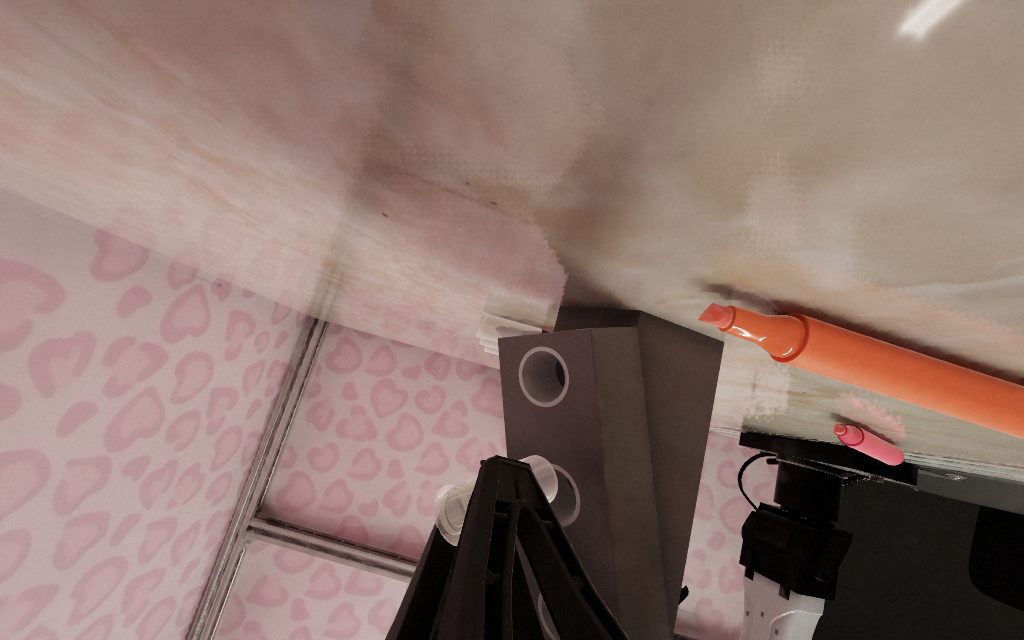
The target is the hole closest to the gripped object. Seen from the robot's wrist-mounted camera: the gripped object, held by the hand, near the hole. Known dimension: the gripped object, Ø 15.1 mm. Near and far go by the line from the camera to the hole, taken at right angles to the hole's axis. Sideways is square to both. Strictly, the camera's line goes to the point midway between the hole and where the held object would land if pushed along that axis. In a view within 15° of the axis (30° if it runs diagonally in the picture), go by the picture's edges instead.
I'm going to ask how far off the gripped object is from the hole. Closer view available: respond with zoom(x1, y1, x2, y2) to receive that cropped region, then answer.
zoom(420, 390, 640, 610)
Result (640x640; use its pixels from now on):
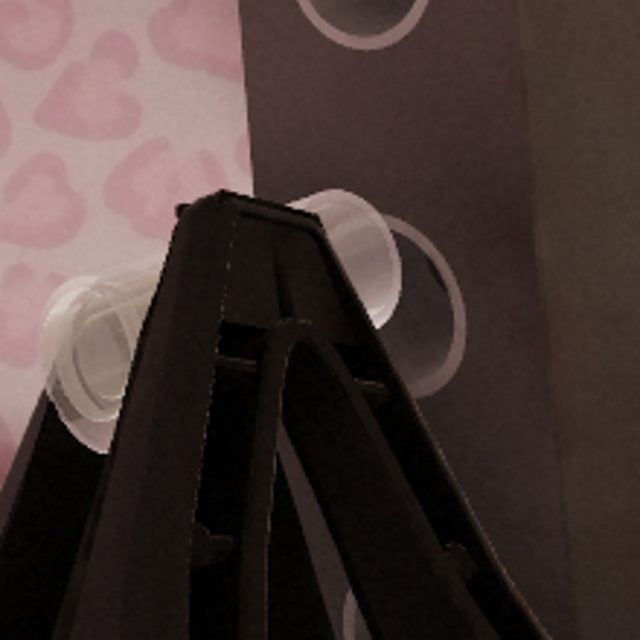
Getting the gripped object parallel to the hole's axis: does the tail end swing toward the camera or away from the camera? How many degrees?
2° toward
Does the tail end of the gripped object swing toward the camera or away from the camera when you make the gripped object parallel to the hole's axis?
Toward
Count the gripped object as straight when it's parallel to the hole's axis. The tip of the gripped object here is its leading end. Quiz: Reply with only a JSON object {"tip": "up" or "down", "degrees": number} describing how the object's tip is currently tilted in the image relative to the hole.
{"tip": "down", "degrees": 4}
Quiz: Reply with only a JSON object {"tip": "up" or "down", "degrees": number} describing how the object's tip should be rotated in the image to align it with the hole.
{"tip": "up", "degrees": 4}
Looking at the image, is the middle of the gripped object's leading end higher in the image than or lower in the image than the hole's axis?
Higher
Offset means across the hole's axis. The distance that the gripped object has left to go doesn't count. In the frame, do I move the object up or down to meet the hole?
down
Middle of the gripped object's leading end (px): (346, 260)
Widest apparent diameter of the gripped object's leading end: 147 px
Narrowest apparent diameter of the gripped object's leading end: 102 px
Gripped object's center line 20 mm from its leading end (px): (219, 310)
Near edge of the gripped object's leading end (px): (391, 232)
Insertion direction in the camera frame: [0.62, 0.00, 0.78]
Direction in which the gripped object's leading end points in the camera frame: [0.67, 0.04, 0.74]
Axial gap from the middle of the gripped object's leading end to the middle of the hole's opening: 6.0 mm
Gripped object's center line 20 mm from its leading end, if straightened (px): (229, 322)
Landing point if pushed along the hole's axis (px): (375, 244)
